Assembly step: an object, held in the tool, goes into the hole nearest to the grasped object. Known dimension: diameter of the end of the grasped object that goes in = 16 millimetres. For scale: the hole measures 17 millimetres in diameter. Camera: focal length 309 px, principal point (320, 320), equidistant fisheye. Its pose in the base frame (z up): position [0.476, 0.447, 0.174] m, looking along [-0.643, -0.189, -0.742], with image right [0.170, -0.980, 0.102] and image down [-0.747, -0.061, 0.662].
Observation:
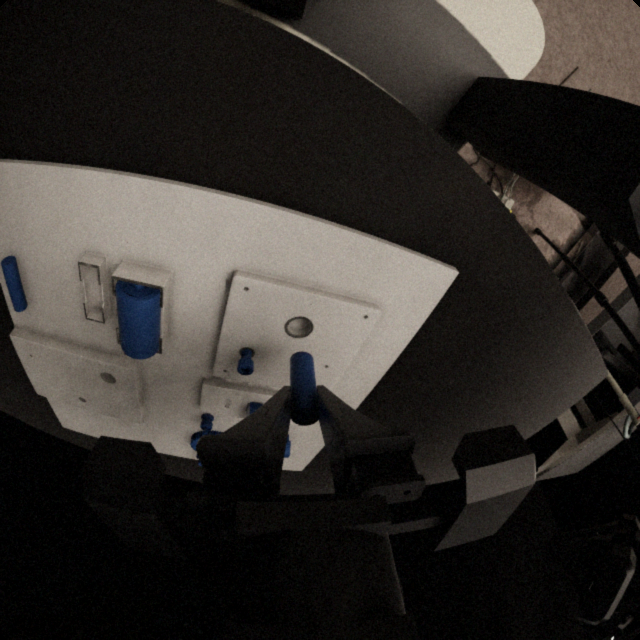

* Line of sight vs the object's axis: 41°
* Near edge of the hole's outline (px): (298, 319)

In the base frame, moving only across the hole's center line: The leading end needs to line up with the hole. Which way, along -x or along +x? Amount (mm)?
0 mm
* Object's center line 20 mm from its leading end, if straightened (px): (303, 383)
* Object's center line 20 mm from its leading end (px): (302, 381)

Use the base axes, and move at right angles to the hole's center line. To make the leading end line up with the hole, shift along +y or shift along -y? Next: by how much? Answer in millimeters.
0 mm
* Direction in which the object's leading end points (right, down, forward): [-0.08, -0.55, 0.83]
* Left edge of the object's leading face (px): (289, 360)

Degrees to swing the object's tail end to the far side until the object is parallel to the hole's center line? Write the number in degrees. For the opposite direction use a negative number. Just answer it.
8

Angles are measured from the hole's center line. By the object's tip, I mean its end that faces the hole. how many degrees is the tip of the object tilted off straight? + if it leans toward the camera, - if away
-8°

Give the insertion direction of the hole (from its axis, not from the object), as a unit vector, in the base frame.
[0.00, 0.00, -1.00]
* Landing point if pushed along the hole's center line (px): (299, 327)
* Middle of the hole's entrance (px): (298, 327)
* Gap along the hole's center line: 32 mm
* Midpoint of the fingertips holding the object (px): (305, 390)

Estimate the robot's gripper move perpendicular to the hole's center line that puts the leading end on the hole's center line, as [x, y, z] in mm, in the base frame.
[-0.4, 0.1, 0.0]
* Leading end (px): (301, 360)

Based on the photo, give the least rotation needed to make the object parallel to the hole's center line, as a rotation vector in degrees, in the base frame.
[3, -8, 0]

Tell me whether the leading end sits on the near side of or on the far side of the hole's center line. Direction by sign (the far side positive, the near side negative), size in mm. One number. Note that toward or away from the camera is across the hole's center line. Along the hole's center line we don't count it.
0
